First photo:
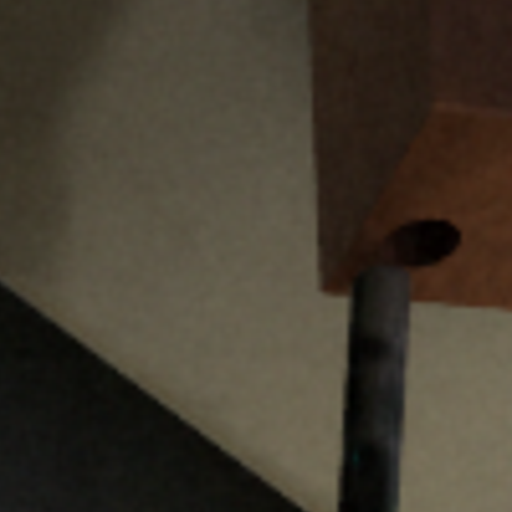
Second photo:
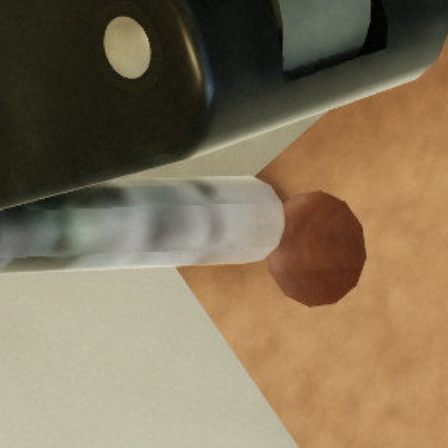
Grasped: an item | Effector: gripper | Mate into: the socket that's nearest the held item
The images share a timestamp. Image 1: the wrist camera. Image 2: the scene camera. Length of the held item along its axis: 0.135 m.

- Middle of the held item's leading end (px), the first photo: (381, 275)
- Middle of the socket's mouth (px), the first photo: (420, 244)
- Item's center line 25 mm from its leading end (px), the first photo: (372, 458)
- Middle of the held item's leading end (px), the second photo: (255, 219)
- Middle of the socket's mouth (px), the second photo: (315, 248)
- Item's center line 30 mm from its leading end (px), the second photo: (66, 227)
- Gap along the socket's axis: 3.7 mm
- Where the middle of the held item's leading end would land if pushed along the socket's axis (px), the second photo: (273, 218)
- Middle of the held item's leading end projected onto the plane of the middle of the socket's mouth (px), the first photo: (380, 249)
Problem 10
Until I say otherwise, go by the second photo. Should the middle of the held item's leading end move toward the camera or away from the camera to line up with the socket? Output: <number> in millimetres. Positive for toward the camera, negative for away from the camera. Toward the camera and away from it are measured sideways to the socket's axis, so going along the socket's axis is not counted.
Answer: +4.4
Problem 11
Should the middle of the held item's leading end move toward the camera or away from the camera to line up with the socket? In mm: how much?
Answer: Toward, 4.4 mm
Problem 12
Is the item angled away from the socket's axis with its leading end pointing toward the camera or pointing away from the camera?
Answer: Toward
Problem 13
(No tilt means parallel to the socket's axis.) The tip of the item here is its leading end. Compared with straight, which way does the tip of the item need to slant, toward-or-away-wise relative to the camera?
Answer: Away from the camera
